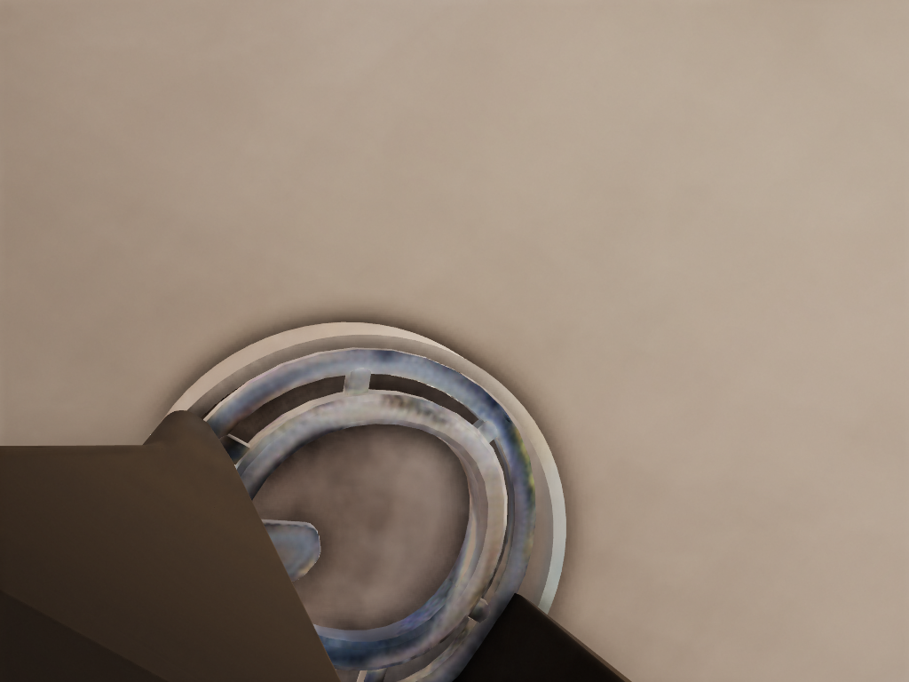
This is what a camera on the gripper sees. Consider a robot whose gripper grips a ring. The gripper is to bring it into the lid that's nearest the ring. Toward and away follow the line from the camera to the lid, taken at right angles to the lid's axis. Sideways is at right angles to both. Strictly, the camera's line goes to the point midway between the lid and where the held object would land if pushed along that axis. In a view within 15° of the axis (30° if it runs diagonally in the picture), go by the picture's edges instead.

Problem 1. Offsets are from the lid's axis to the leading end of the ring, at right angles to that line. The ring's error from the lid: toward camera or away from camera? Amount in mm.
Toward camera, 3.6 mm.

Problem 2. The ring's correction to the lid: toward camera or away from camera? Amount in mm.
Away from camera, 3.6 mm.

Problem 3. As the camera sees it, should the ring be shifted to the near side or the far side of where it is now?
the far side

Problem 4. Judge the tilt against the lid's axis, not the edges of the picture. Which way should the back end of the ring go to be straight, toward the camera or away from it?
Away from the camera, by 4°.

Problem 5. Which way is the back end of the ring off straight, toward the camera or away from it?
Toward the camera, by 4°.

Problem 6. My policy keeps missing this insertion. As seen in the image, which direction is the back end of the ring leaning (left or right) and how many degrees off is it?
Right, 5 degrees

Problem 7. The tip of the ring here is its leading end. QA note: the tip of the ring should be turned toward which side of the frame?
Right
